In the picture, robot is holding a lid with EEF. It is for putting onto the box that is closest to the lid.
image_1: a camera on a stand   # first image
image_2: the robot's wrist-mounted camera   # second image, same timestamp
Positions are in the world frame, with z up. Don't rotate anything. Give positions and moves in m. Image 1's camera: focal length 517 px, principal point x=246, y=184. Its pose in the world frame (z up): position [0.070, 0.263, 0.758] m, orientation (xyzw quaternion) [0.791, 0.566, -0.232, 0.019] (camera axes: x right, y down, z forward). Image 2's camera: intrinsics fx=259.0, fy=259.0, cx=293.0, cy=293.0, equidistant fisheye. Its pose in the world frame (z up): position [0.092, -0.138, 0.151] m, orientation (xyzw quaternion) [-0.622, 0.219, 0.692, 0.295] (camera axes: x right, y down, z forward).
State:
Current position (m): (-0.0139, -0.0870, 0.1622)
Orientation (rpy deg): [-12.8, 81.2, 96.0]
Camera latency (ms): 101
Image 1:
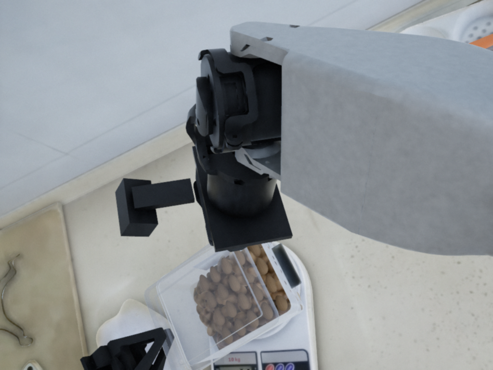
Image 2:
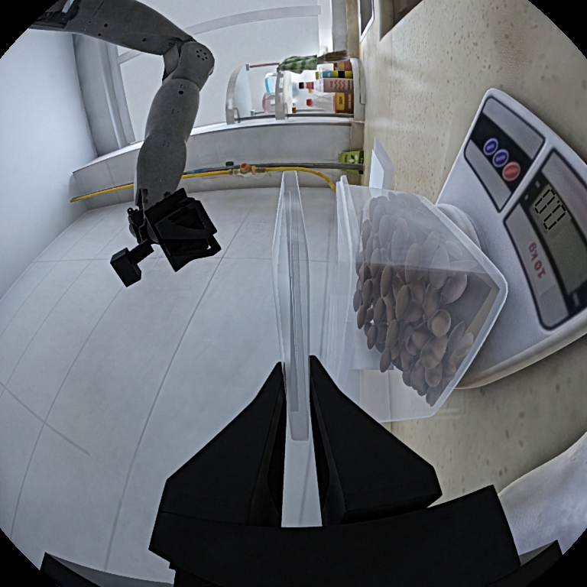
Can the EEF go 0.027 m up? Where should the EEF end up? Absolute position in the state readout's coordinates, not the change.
(-0.0139, -0.0870, 0.1892)
